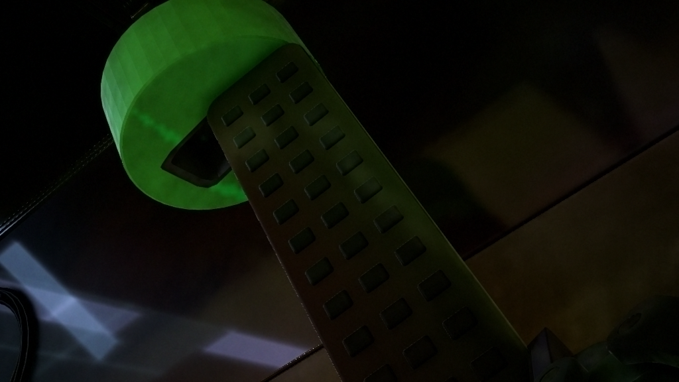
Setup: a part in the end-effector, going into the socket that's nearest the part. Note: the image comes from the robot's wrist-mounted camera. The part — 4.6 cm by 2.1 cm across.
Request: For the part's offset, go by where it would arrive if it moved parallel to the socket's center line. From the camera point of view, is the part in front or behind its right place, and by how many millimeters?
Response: In front, 16.6 mm

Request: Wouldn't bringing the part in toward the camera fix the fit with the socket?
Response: No

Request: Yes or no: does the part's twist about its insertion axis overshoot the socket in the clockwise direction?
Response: Yes

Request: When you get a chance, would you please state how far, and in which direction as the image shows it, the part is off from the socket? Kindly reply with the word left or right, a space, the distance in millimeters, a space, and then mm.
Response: right 18.6 mm

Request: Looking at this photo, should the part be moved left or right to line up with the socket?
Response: It should be moved left.

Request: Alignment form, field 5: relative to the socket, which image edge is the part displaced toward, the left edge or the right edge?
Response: Right edge
